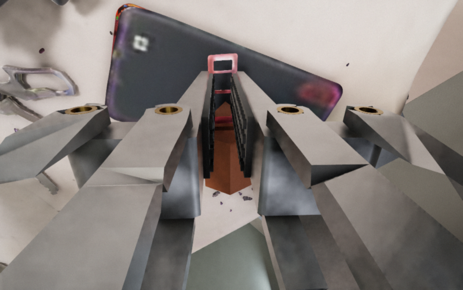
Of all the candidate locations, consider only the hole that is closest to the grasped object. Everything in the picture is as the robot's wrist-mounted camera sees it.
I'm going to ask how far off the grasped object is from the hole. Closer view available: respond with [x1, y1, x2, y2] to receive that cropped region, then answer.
[190, 30, 300, 140]
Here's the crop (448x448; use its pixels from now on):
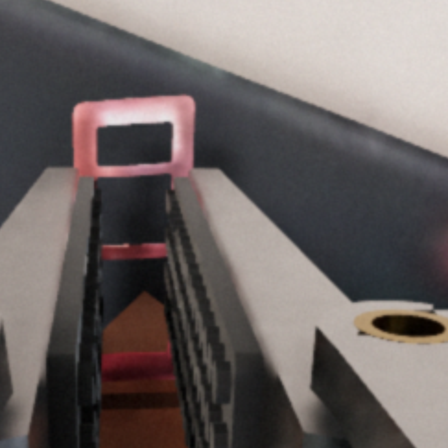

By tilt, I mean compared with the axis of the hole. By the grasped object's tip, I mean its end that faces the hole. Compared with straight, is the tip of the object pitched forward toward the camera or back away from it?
The tip is pitched forward toward the camera.

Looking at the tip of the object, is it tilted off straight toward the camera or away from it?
Toward

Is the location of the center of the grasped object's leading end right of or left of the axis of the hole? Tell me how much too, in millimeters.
3.8 mm left

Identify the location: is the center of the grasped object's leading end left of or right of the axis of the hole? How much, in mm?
3.8 mm left

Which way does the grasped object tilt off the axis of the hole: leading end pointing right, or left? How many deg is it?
0 degrees

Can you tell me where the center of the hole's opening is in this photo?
[157, 400]

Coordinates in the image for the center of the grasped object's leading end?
[131, 381]

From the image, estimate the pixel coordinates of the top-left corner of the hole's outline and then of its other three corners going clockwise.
[86, 394], [225, 390], [229, 406], [86, 410]

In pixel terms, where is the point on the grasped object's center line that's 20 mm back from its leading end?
[128, 245]

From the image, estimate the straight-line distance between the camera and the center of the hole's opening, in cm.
14.0 cm

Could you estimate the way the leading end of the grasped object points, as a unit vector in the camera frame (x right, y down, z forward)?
[0.00, 0.92, 0.39]

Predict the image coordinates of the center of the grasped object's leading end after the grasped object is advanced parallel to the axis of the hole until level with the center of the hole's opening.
[131, 393]
